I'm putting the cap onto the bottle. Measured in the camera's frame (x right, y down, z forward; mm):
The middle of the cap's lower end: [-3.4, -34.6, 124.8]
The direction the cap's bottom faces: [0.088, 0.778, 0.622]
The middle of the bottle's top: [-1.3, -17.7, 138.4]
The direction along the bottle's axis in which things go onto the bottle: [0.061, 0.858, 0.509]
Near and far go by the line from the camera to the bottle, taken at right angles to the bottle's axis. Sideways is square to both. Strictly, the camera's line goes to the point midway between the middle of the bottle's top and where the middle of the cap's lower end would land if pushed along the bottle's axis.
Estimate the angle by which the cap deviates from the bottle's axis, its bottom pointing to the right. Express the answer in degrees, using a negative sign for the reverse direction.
+2

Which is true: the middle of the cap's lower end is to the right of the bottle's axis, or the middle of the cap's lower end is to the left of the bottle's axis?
Left

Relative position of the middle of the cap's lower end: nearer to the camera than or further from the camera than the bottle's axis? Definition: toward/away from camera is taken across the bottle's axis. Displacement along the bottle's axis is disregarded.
Nearer

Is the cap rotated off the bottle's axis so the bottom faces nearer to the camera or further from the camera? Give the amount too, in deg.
Further, 8°
